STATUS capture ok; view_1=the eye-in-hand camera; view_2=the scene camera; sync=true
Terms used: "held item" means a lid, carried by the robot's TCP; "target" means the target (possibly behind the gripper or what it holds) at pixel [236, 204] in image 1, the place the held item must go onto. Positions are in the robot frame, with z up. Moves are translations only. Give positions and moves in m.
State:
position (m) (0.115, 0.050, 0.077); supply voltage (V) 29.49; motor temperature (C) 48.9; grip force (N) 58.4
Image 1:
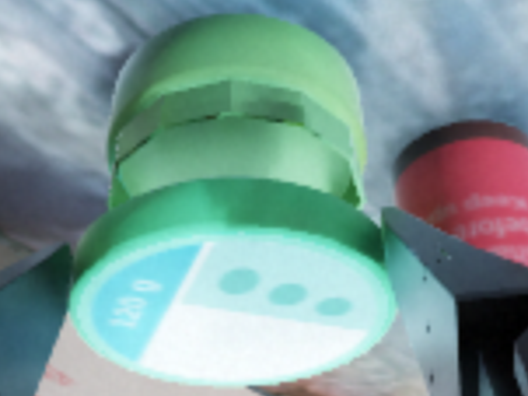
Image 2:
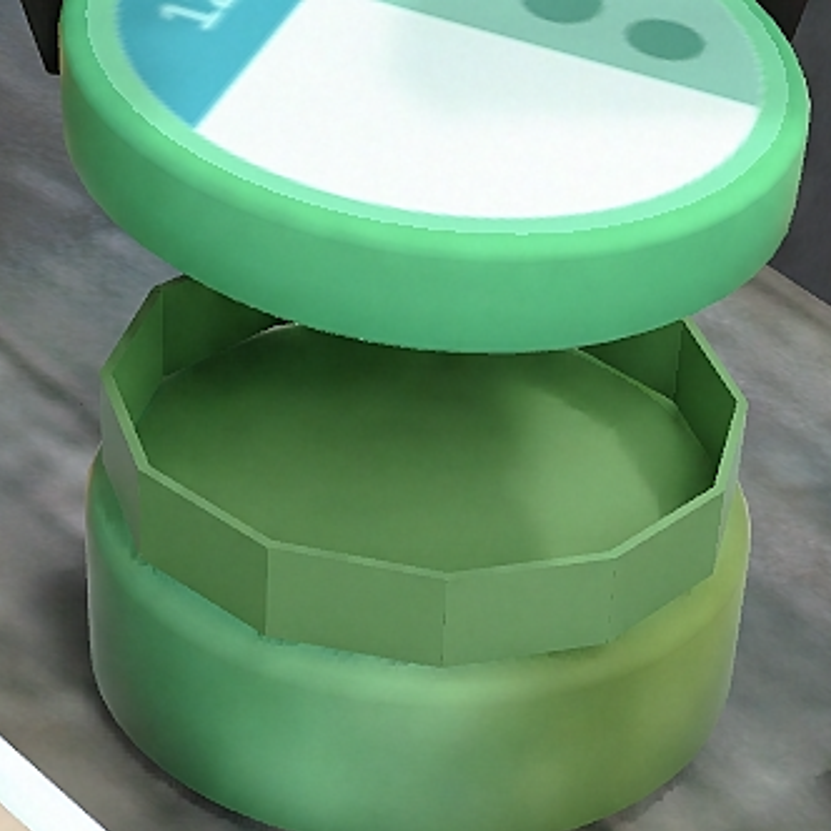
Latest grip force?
58.4 N

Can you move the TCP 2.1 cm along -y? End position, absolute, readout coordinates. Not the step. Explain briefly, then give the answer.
Now at (0.115, 0.050, 0.077)
Move by (0.000, -0.021, 0.000)
x: 0.115 + 0.000 = 0.115
y: 0.050 - 0.021 = 0.029
z: 0.077 + 0.000 = 0.077
Final answer: (0.115, 0.029, 0.077)
